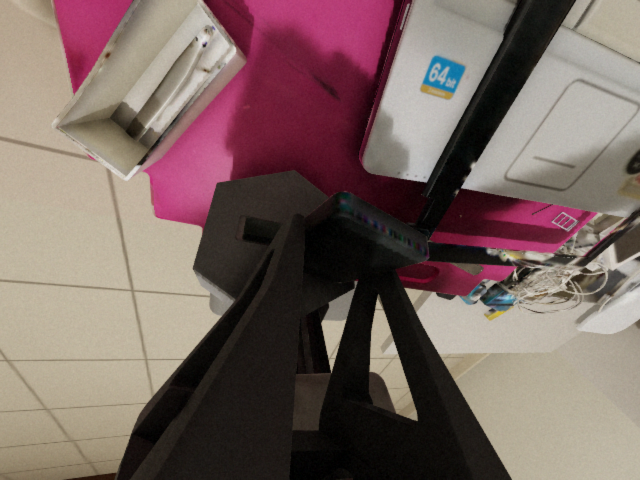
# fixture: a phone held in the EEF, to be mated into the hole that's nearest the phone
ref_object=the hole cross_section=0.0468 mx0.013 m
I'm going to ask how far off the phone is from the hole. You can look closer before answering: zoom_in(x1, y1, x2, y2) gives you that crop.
zoom_in(190, 160, 420, 390)
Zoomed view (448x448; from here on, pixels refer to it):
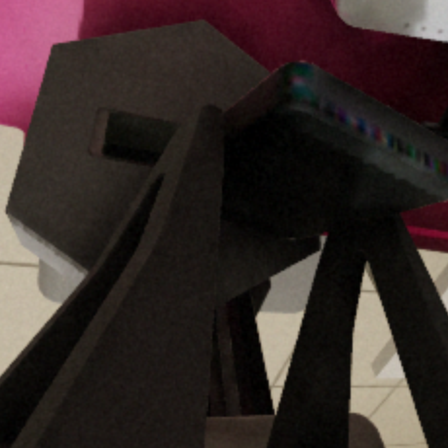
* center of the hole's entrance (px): [191, 149]
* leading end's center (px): [230, 206]
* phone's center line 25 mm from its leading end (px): [287, 179]
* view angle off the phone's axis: 33.2 deg
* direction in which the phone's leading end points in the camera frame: [-0.54, 0.32, 0.78]
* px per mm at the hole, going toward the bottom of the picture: 3.2
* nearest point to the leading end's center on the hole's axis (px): [195, 141]
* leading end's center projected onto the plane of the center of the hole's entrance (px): [224, 211]
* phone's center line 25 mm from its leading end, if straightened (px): [268, 174]
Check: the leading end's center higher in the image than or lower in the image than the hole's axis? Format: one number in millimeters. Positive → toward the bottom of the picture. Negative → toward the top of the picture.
17.1
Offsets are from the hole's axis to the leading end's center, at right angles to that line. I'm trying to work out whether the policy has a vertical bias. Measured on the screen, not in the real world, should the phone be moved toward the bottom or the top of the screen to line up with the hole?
Top
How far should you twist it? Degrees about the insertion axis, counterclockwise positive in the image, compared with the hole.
+6.0
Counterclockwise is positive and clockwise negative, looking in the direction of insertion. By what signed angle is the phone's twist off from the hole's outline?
-6.0°
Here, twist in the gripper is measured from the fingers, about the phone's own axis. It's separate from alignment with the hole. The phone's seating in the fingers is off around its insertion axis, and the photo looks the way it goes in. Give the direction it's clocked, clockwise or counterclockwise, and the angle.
counterclockwise, 2.1°
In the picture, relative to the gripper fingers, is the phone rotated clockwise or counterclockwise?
It's rotated counterclockwise.
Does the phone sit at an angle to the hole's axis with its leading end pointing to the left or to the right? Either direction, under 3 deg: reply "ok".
left
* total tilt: 11.0 deg
